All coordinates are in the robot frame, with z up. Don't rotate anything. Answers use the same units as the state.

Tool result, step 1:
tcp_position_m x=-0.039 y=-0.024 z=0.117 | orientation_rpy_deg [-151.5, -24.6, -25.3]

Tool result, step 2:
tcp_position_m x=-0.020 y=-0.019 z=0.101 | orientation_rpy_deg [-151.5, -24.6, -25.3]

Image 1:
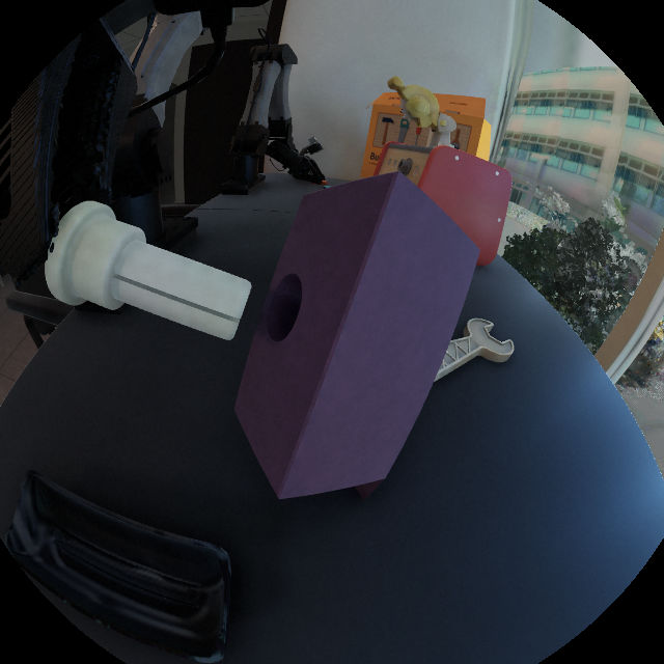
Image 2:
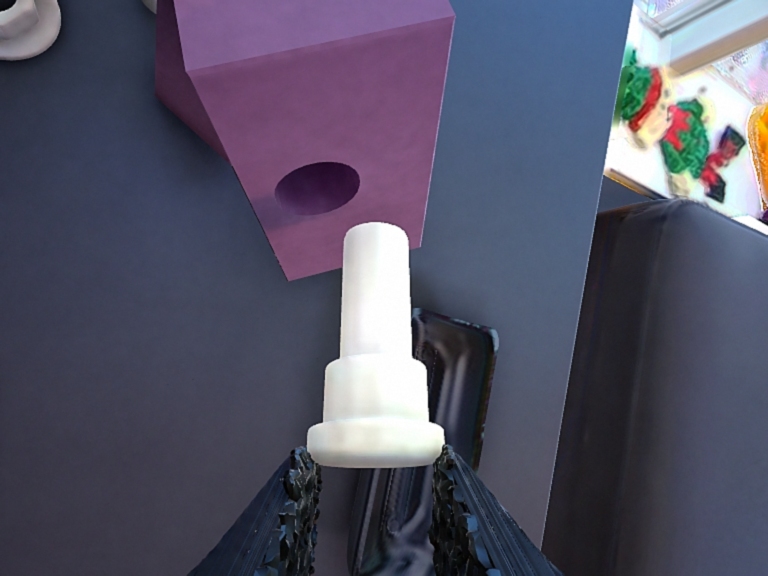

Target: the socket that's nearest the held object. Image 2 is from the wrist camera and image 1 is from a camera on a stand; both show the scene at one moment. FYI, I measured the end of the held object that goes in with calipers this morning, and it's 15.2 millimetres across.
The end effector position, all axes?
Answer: x=-0.020 y=-0.019 z=0.101

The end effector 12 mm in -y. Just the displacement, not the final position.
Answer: x=0.000 y=-0.012 z=0.000
